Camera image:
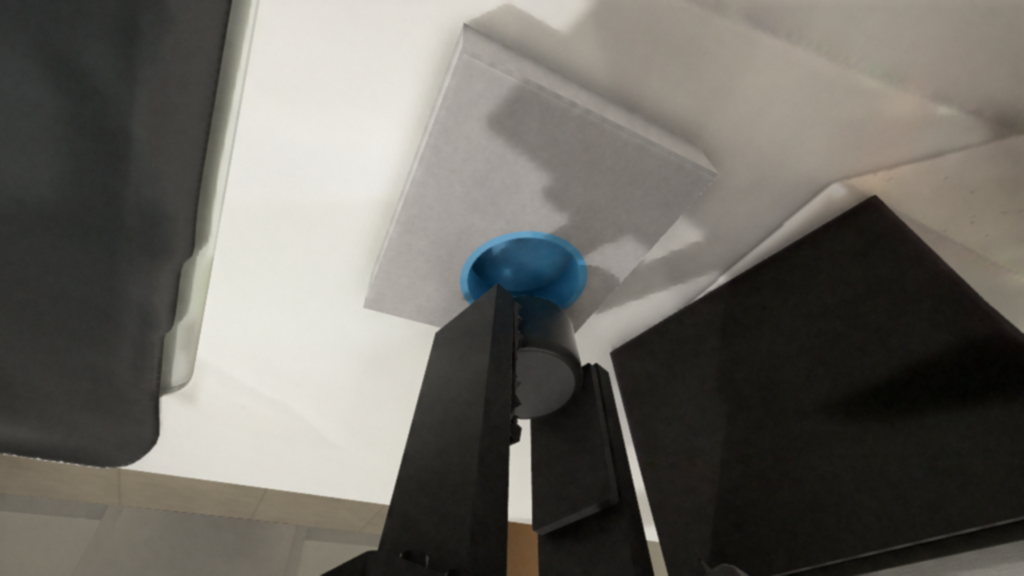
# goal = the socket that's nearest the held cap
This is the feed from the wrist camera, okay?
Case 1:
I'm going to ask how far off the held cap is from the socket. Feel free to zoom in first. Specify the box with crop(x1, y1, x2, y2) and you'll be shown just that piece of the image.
crop(380, 150, 680, 450)
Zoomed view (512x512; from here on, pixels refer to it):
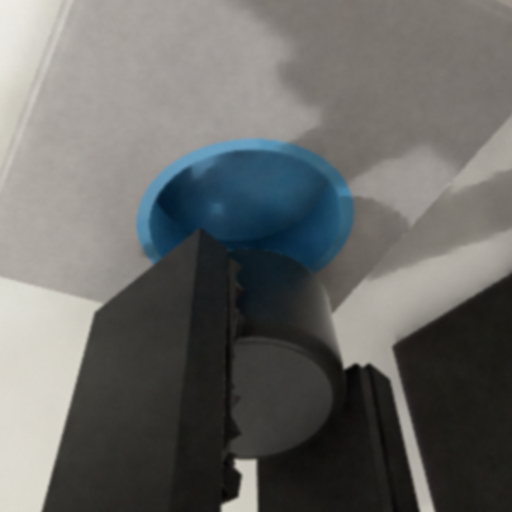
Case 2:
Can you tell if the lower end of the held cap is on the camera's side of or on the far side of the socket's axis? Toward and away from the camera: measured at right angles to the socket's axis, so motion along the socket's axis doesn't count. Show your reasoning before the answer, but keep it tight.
Leading end at [244, 315], socket at [245, 225]
Gap along the axis ≈ 7.2 mm
Pushed straight in, it lands at [242, 288]
Its miss has a component of 62.7 px away from the camera
Scale that way ≈ 3.43 px/mm
Offset = 62.7 / 3.43 = 18.3 mm
Final answer: Far side
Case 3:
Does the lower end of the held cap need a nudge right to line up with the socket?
Yes
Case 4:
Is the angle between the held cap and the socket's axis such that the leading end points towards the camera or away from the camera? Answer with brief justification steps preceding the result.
If it were straight, the held cap would be seen about 51° from end-on
It's seen about 41° from end-on
Its rear end leans 51 - 41 = 10° towards the camera, so its leading end points away from the camera
Final answer: Away
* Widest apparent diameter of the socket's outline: 193 px
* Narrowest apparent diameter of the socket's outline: 138 px
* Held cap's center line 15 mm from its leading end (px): [249, 369]
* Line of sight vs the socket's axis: 45 degrees
